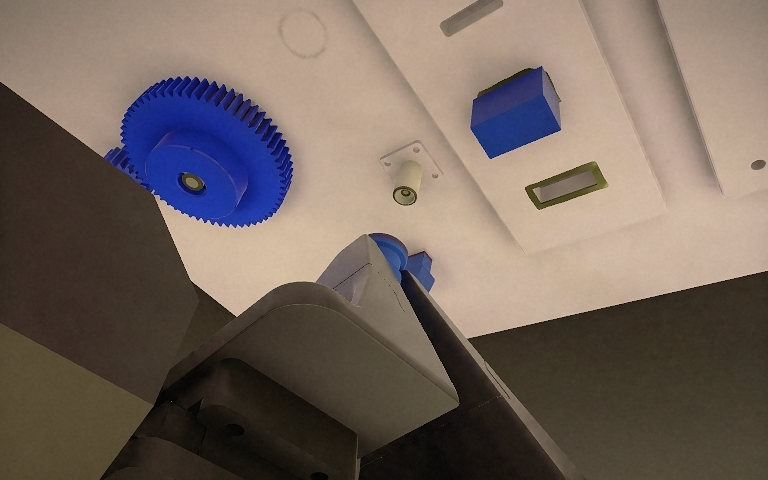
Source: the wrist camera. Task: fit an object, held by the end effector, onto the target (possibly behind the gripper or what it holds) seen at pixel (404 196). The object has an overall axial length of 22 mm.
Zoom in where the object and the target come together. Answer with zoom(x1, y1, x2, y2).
zoom(320, 80, 530, 290)
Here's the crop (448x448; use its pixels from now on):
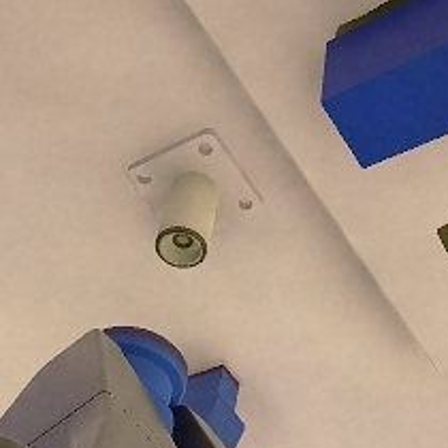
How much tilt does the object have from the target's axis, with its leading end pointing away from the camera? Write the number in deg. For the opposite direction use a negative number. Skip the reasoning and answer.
0
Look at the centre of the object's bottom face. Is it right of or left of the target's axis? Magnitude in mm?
2.5 mm left
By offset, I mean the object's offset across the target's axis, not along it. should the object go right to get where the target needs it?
yes
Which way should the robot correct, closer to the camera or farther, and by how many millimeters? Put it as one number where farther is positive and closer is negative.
+7.0 mm
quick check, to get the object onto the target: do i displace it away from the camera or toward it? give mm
away from the camera, 7.0 mm
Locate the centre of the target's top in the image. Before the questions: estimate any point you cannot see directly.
[180, 249]
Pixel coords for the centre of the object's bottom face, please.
[135, 361]
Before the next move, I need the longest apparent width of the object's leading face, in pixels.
109
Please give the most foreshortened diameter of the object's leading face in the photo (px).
72
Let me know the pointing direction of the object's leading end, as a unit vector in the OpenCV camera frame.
[0.19, -0.70, 0.68]
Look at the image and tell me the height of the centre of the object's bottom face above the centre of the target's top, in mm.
31.8
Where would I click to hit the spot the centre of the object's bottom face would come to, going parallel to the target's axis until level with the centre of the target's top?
[173, 212]
